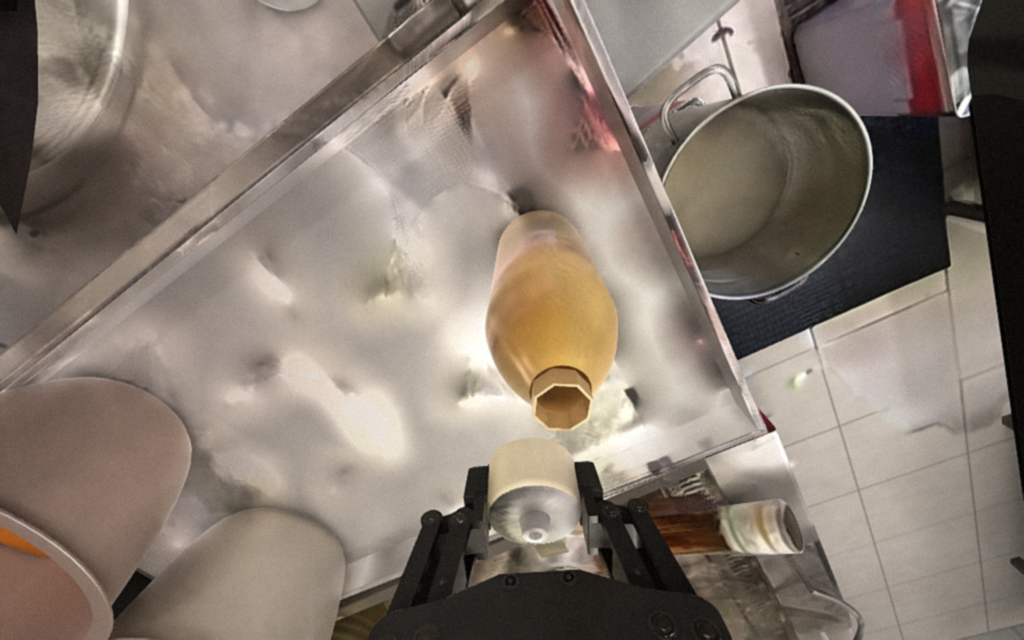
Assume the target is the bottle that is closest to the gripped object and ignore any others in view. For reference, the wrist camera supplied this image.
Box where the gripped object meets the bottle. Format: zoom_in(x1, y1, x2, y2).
zoom_in(400, 330, 670, 600)
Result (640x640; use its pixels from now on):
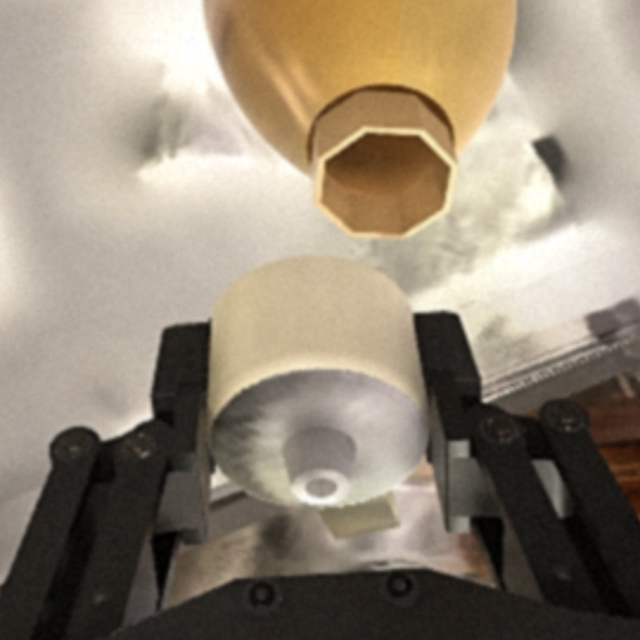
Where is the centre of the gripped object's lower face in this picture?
[311, 325]
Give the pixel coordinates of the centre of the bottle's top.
[385, 185]
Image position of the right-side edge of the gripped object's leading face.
[413, 315]
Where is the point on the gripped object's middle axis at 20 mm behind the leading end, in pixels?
[317, 423]
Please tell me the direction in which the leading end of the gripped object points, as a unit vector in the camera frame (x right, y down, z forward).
[0.00, -0.46, 0.89]
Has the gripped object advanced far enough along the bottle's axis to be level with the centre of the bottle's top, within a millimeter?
no
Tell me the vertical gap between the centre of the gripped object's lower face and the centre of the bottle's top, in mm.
32.1 mm
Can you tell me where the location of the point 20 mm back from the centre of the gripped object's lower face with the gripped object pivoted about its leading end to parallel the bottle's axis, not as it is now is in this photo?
[316, 421]
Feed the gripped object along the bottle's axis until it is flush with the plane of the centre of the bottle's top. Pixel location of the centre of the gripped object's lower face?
[305, 207]
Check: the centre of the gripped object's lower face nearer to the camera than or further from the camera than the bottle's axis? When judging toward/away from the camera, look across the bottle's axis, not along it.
further
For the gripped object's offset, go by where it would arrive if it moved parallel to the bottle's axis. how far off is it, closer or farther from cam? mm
farther, 3.8 mm
